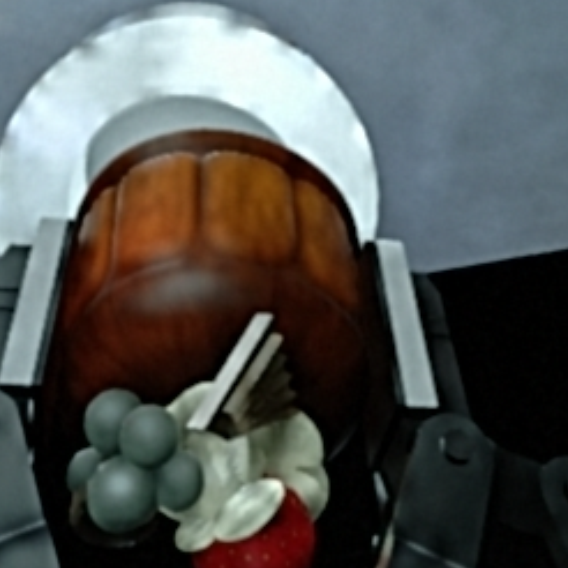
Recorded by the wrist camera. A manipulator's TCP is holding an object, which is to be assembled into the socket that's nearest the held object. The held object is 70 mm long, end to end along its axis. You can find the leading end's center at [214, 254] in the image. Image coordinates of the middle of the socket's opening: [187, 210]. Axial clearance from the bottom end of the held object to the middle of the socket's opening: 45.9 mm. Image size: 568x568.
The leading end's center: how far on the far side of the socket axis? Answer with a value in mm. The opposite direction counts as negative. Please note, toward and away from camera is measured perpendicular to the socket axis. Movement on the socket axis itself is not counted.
-5.5

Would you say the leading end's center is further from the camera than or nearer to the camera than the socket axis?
Nearer

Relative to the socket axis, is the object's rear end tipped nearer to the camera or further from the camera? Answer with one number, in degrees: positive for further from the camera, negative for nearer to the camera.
12
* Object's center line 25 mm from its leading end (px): [211, 328]
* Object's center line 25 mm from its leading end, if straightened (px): [218, 304]
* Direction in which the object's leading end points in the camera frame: [-0.01, -0.38, 0.92]
